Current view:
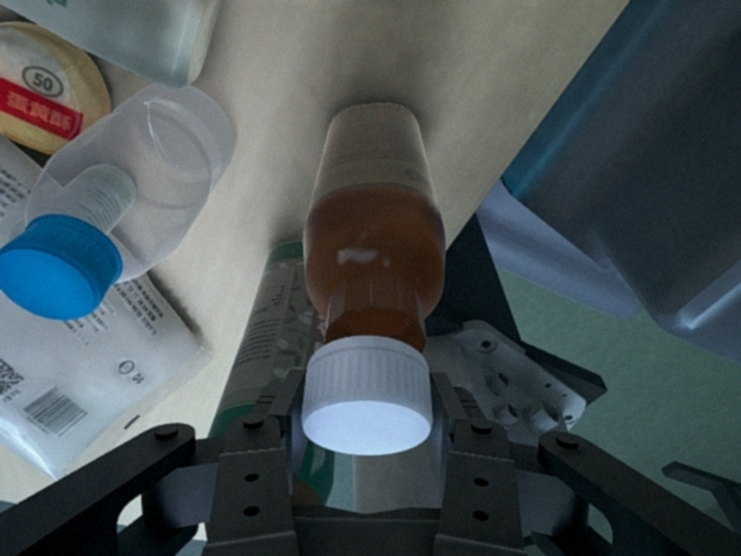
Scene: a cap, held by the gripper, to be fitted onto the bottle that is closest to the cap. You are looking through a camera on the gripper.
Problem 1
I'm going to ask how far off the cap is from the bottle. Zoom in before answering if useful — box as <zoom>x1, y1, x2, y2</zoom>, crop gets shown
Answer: <zoom>280, 250, 510, 480</zoom>
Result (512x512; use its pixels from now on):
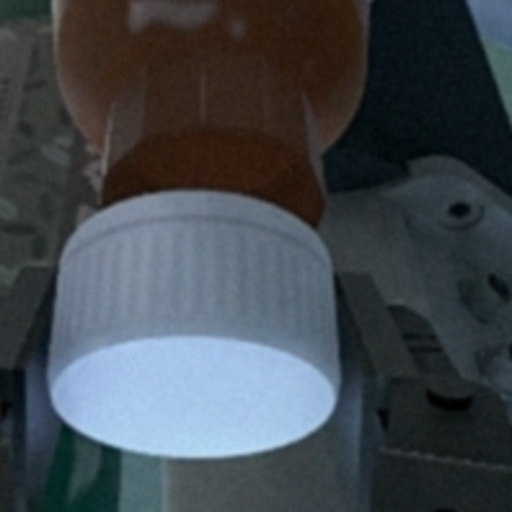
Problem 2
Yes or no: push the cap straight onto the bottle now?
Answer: No. Swing the cap's tail end 10.0 deg towards the camera, pivoting on its leading end. Move the cap 2.2 mm right and 5.5 mm towards the camera. Then push it straight on.
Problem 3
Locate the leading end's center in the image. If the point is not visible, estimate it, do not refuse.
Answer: [196, 263]
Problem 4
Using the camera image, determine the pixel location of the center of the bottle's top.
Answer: [211, 208]
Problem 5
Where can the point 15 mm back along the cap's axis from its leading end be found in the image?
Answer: [194, 361]
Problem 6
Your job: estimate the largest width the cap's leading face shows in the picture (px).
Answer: 268
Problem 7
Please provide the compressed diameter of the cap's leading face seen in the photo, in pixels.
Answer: 142
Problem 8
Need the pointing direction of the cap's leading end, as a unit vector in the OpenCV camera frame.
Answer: [0.01, -0.74, 0.67]
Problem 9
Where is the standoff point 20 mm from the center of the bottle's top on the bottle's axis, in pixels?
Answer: [211, 320]
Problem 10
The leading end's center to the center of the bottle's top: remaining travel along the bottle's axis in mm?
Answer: 5.7 mm
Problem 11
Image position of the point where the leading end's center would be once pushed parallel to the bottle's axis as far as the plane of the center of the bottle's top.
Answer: [196, 234]
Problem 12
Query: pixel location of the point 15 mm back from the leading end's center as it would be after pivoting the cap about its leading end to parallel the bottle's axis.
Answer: [194, 350]
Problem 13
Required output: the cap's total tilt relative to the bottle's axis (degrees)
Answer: 10.1
